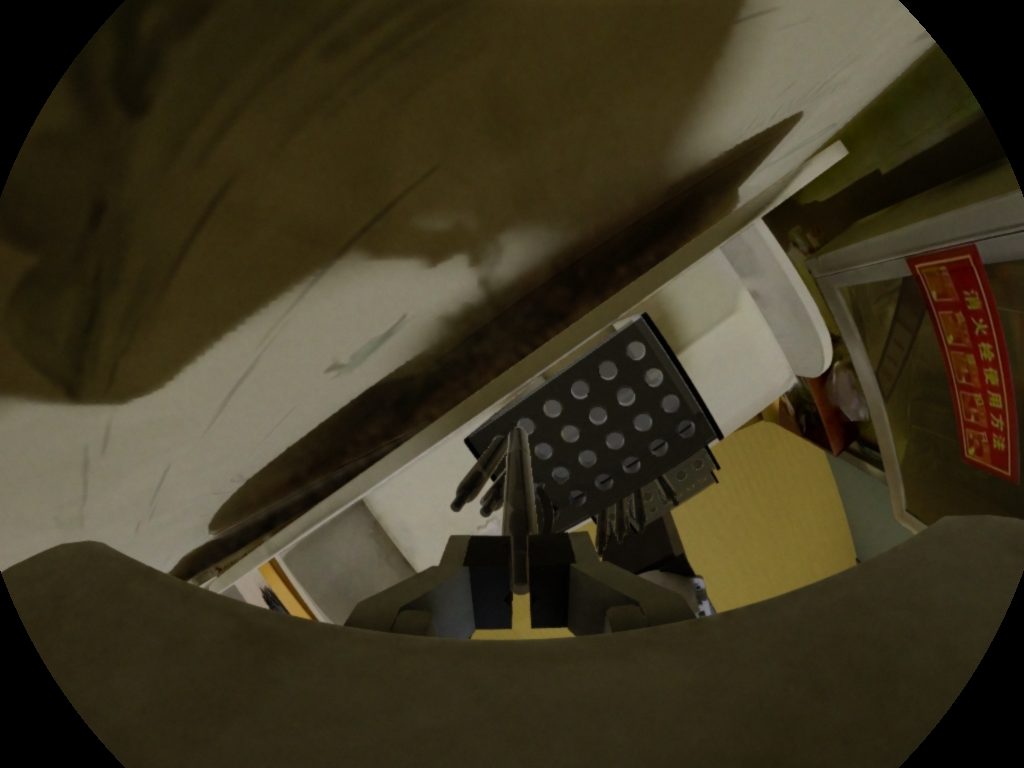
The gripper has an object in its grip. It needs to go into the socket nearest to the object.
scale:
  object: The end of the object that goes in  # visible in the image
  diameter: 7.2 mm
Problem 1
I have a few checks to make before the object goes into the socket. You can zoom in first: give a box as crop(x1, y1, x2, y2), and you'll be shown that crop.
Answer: crop(460, 370, 560, 470)
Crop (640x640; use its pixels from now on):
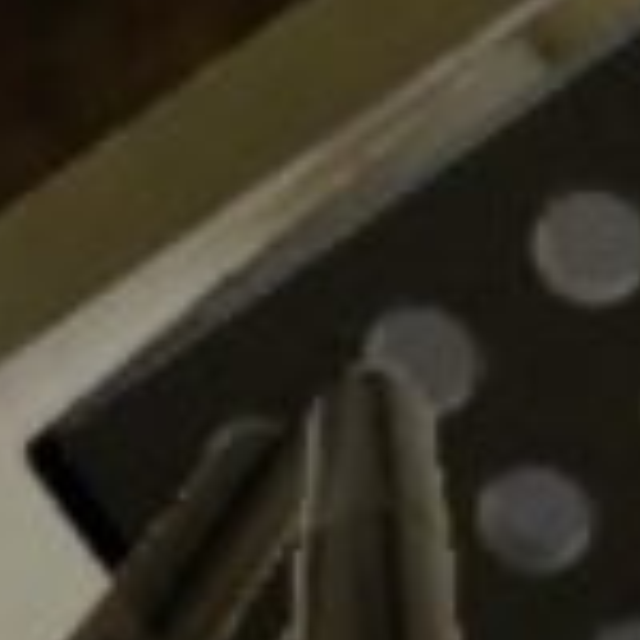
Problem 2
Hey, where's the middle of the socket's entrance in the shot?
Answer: [420, 363]
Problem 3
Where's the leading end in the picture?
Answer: [370, 377]
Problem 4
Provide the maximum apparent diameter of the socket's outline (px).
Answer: 112
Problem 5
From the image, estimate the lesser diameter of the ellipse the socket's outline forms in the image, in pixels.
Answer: 106
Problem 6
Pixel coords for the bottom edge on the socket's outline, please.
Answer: [419, 418]
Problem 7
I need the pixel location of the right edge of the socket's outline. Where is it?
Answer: [476, 366]
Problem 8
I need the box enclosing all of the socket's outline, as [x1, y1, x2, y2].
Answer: [364, 308, 476, 417]
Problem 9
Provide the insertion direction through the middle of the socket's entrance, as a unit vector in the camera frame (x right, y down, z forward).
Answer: [0.22, -0.13, 0.97]
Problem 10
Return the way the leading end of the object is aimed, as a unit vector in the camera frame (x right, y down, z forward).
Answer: [0.01, -0.14, 0.99]
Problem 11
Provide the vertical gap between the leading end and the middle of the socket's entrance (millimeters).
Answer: 15.7
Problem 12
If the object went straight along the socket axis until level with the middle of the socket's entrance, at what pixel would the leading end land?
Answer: [404, 338]
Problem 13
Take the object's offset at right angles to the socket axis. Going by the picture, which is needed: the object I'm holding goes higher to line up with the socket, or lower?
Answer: lower
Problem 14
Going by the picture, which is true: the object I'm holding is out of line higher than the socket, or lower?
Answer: higher
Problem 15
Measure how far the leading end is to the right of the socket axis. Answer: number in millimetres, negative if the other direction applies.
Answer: -1.6
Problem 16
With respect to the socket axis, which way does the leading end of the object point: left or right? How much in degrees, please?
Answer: 12 degrees left
